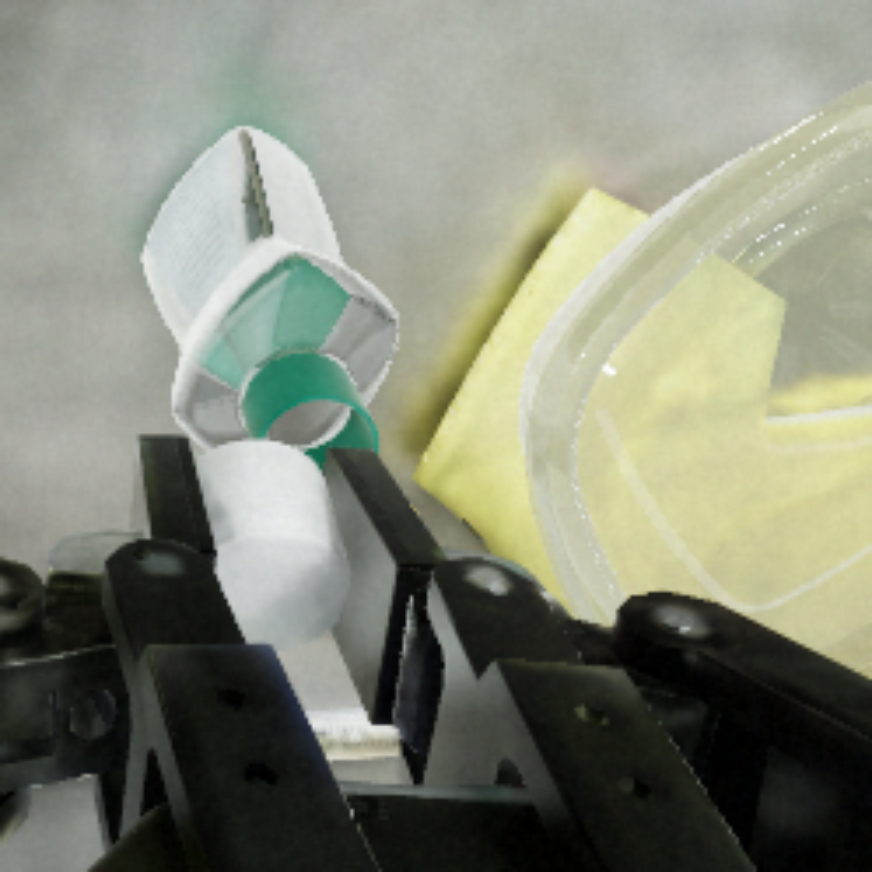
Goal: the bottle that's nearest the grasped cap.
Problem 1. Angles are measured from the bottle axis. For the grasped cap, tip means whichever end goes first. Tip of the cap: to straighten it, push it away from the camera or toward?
Away
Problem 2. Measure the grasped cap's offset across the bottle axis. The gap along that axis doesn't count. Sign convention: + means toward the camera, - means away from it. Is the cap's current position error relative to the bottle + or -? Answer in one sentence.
The error is +.
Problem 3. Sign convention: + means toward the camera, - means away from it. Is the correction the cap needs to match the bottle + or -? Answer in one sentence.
The correction is -.
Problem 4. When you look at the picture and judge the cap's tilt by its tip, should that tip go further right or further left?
The tip should go further left.
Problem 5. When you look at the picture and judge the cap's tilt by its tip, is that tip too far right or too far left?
The tip is too far right.
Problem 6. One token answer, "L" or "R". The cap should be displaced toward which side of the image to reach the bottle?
R
